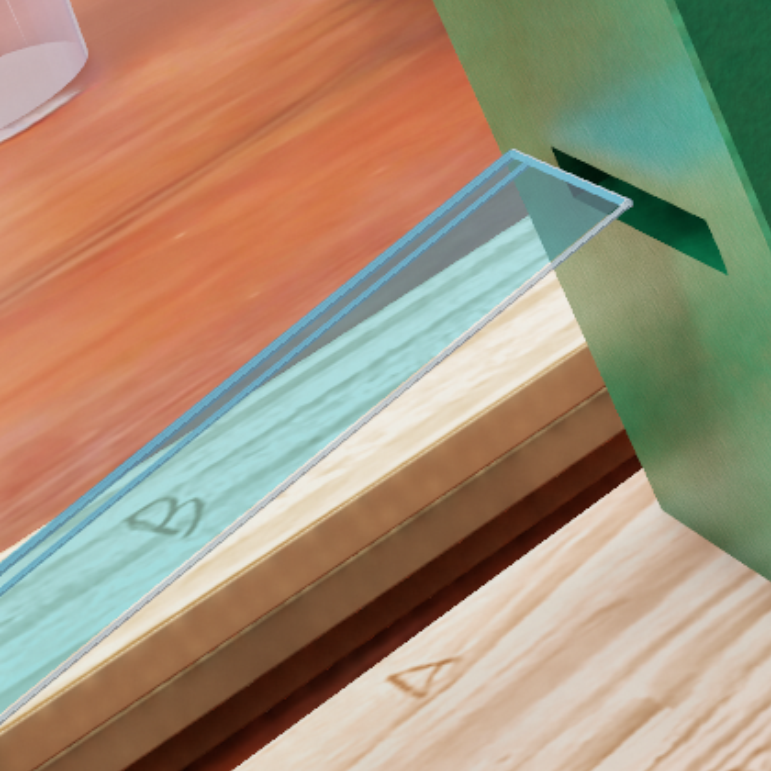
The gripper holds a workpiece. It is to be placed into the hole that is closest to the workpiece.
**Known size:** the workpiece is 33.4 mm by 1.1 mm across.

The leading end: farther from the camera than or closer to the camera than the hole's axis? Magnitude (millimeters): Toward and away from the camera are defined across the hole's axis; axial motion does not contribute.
Farther, 5.9 mm

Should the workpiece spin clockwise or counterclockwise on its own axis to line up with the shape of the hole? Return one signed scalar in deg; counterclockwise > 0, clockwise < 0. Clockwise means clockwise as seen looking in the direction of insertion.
-3

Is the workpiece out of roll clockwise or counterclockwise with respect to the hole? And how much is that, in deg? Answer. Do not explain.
Counterclockwise, 3 degrees

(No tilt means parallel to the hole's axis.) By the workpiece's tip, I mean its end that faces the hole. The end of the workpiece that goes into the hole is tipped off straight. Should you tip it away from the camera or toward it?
away

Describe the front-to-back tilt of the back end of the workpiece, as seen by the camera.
Leaning away from the camera

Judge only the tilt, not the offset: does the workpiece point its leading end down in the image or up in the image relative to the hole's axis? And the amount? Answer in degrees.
Up, 9 degrees

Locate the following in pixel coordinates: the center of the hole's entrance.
[636, 208]

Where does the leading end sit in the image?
[572, 173]

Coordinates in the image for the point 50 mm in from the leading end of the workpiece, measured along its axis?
[205, 473]

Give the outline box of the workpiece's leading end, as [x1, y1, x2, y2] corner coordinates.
[515, 149, 632, 200]

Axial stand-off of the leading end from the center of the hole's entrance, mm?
2.5 mm

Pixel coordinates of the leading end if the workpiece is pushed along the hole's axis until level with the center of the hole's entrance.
[591, 162]
